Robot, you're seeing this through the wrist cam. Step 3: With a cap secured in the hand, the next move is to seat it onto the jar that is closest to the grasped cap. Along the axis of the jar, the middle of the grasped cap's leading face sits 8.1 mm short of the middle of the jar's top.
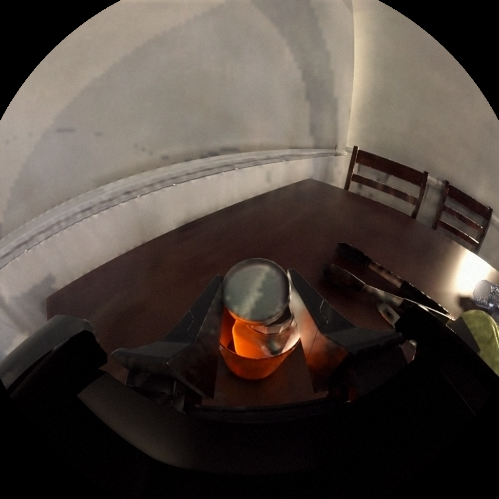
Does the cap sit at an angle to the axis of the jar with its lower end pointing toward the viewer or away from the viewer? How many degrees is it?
20 degrees away

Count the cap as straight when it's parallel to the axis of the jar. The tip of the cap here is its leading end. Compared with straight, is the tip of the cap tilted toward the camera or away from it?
The tip is tilted 20° away from the camera.

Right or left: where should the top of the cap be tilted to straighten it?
right

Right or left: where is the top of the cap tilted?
left
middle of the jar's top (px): (269, 304)
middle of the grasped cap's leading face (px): (256, 294)
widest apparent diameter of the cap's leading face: 64 px
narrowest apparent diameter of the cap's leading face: 59 px
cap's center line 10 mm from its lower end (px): (256, 289)
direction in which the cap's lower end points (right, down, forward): [0.08, 0.57, 0.82]
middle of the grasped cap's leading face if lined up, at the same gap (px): (271, 297)
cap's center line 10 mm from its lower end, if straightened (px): (257, 284)
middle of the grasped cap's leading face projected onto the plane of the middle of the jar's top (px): (255, 302)
